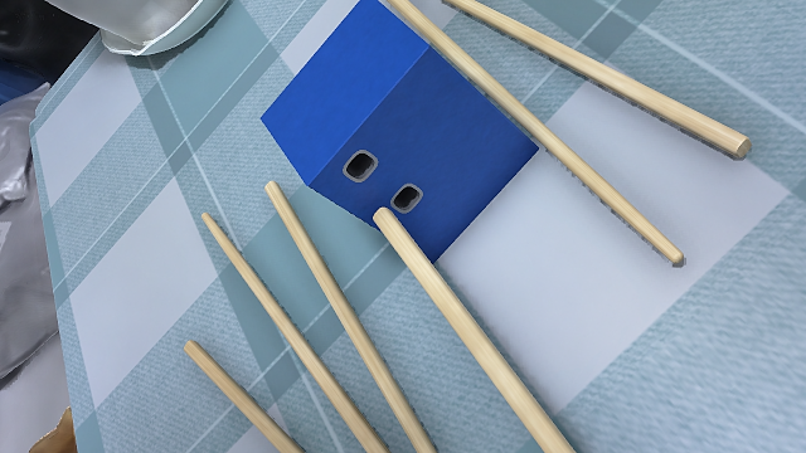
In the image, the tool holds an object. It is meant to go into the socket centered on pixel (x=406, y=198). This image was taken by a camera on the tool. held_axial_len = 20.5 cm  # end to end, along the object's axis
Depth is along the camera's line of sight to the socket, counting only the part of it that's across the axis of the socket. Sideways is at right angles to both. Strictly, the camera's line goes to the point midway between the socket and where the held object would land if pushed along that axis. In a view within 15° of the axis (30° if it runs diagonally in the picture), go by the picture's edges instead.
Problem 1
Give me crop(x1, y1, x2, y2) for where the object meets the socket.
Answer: crop(290, 110, 450, 270)
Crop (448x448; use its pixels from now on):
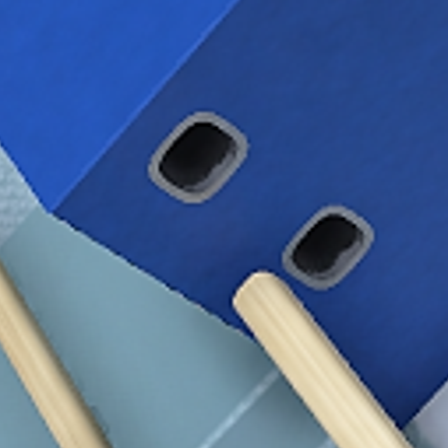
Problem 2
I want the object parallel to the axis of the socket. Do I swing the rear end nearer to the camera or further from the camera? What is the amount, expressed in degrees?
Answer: Nearer, 1°
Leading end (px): [257, 292]
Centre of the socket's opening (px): [328, 247]
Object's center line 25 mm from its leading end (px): [370, 441]
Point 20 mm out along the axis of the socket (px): [420, 357]
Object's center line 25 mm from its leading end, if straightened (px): [371, 438]
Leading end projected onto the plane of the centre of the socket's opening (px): [246, 277]
